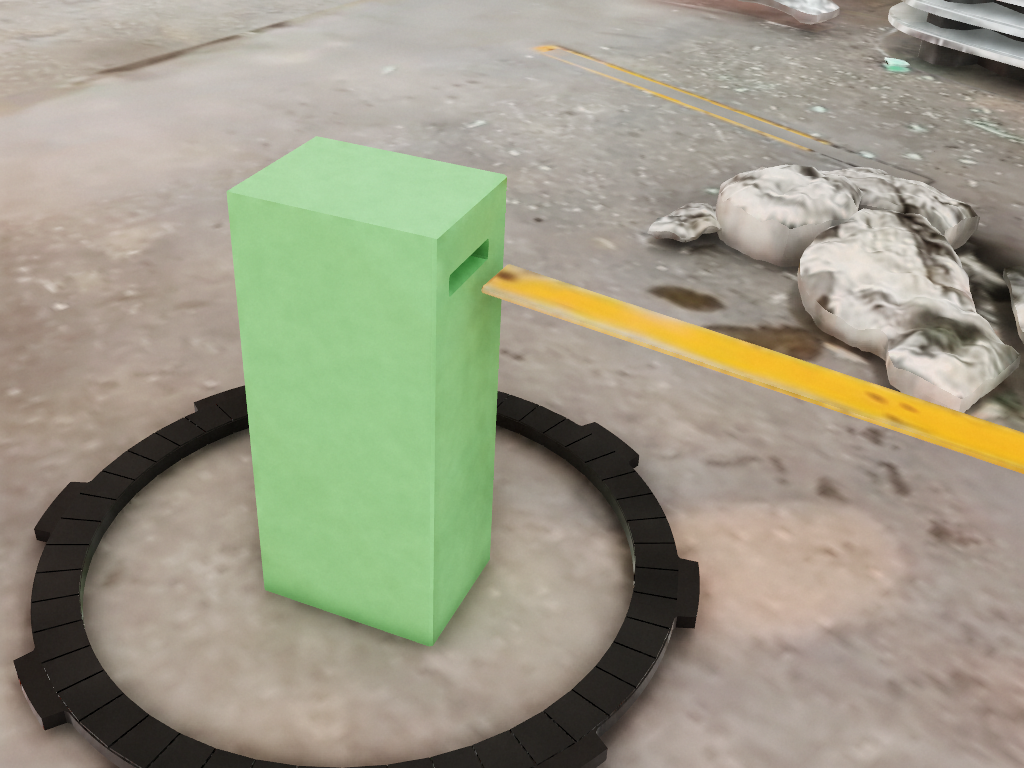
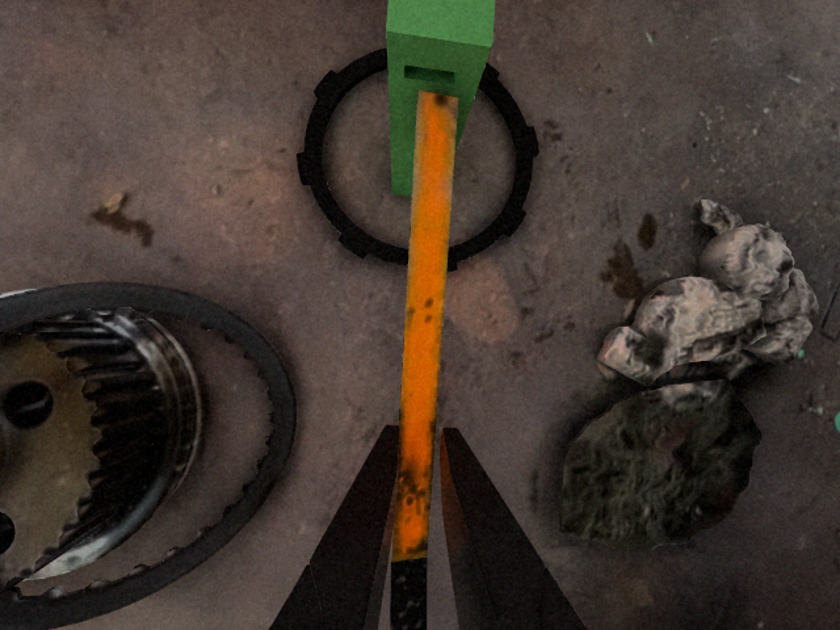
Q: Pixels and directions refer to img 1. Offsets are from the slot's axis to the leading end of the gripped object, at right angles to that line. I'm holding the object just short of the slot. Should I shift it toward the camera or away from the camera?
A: I should shift it toward the camera.
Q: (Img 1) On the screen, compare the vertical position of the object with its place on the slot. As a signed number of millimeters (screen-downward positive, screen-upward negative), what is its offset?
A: +0.7 mm
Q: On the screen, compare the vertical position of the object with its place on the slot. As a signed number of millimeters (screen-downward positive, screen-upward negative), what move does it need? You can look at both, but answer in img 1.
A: -0.7 mm
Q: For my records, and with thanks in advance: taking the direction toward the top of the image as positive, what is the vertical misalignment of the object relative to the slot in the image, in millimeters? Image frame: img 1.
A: -0.7 mm
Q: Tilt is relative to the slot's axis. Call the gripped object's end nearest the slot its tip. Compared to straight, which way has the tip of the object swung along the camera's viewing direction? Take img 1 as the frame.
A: Toward the camera
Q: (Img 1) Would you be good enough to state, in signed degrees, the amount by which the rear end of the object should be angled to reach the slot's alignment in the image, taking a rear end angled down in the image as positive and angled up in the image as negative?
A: -5°
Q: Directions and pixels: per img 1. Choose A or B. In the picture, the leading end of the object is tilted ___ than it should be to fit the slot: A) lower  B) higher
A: B
